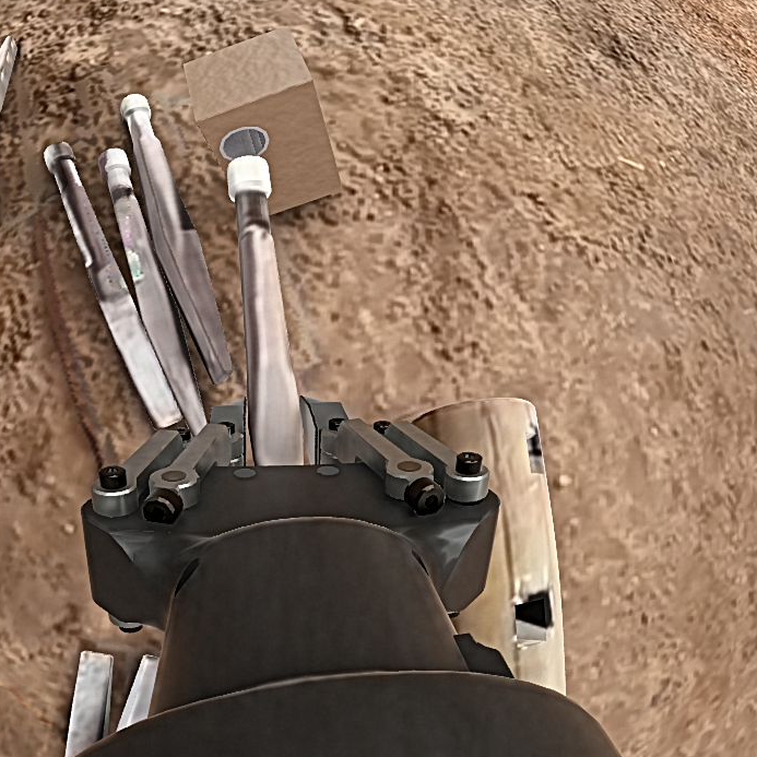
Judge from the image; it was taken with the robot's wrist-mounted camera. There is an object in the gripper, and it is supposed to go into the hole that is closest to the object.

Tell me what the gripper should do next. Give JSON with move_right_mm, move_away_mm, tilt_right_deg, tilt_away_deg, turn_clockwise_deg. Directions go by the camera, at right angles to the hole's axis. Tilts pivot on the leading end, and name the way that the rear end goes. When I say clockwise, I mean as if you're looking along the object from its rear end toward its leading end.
{"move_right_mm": 1.6, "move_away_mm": 6.3, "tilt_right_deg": 8, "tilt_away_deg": -2, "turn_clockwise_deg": 0}

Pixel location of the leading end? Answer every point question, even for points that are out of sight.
[247, 165]

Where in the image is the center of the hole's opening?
[244, 144]

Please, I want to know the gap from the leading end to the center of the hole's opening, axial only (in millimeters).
20.0 mm

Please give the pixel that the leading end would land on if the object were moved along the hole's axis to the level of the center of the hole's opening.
[239, 137]
